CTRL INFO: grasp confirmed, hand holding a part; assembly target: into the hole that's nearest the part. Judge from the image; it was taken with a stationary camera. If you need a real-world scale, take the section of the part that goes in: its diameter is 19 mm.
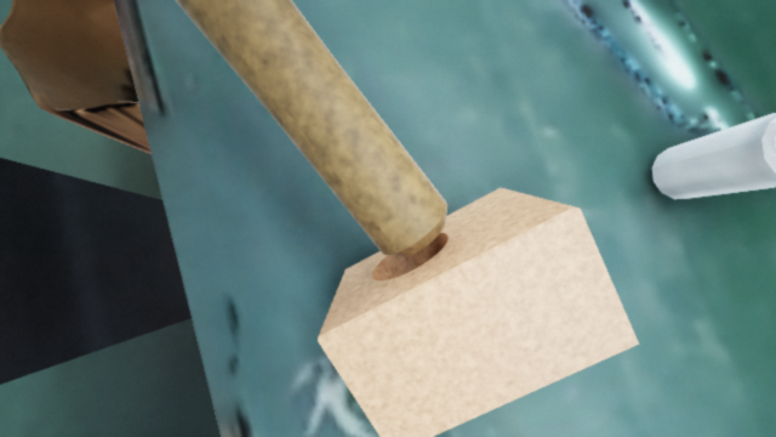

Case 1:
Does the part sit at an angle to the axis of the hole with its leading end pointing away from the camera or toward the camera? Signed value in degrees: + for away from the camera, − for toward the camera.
4.9

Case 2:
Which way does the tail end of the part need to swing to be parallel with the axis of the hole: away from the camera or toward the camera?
Away

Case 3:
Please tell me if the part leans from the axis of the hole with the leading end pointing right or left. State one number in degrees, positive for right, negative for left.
9.7

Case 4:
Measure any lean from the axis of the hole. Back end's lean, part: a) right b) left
b

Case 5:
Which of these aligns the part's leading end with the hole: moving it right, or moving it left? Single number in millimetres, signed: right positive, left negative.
-5

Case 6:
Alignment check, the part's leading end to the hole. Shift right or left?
Left

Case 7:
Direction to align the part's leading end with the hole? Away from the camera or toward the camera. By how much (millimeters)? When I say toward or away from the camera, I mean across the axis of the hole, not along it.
4 mm away

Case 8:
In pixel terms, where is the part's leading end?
(420, 236)

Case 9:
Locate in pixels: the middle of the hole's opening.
(409, 255)

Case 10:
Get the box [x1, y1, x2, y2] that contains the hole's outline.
[371, 232, 448, 280]

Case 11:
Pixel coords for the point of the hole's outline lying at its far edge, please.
(404, 244)

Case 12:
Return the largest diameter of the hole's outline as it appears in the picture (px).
87

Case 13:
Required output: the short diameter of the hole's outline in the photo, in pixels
26

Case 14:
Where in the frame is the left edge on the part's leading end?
(393, 257)

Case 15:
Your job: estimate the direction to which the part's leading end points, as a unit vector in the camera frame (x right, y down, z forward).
[0.62, 0.75, 0.24]

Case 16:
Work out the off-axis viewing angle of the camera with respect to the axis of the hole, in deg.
72.6

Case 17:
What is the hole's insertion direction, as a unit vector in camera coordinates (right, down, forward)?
[0.48, 0.86, 0.16]

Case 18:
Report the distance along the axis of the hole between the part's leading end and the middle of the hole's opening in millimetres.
4 mm

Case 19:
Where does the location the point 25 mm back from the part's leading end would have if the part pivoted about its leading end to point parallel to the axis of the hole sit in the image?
(369, 140)

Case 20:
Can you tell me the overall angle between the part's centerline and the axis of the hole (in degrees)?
10.9

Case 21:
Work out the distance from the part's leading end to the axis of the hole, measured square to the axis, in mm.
6
